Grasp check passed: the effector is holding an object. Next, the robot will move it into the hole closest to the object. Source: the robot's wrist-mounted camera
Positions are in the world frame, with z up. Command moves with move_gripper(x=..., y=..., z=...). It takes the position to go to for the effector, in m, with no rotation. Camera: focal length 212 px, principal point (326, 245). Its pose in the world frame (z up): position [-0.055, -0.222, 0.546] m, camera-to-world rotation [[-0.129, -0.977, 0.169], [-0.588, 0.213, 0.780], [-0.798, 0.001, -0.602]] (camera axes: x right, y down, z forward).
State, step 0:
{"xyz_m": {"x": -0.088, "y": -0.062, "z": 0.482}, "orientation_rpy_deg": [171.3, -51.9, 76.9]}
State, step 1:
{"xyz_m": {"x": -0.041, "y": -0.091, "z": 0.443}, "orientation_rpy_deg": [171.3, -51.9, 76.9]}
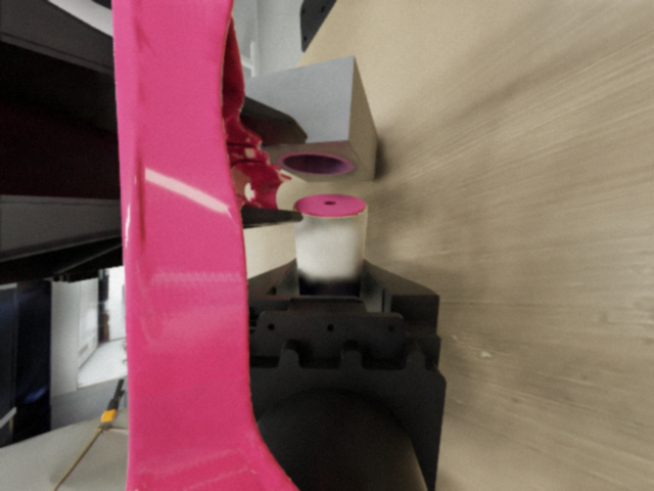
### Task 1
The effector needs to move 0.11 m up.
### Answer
move_gripper(x=-0.041, y=-0.091, z=0.553)
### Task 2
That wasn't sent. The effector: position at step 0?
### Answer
{"x": -0.088, "y": -0.062, "z": 0.482}
